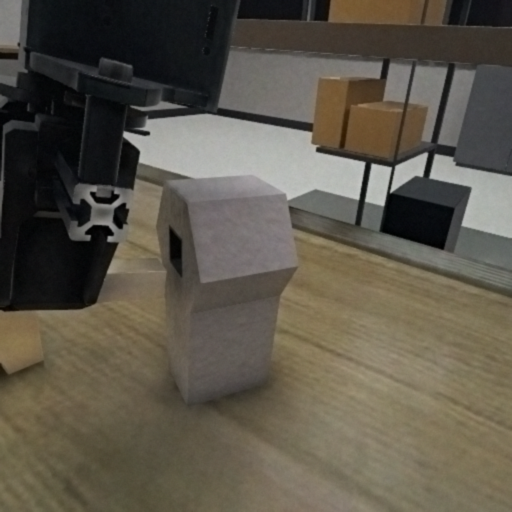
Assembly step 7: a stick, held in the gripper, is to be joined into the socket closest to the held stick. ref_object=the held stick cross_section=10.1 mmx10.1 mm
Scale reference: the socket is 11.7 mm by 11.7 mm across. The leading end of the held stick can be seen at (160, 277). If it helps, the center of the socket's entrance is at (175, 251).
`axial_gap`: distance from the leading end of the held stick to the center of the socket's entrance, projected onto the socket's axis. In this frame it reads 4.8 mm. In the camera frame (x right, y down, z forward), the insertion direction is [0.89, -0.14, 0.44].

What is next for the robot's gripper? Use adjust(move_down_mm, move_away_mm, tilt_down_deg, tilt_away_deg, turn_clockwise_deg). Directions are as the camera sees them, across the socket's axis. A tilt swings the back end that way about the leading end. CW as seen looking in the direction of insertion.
adjust(-7.8, -5.6, 6, 5, -1)
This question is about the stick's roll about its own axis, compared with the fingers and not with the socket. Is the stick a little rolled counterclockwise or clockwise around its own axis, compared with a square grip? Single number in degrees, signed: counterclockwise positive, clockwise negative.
0
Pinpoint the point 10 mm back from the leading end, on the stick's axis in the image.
(130, 279)
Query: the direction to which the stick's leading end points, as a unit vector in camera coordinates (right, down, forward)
[0.86, -0.02, 0.51]
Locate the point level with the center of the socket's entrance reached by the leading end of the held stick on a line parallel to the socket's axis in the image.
(174, 275)
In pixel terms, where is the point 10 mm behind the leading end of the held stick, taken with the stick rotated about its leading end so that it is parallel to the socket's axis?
(129, 282)
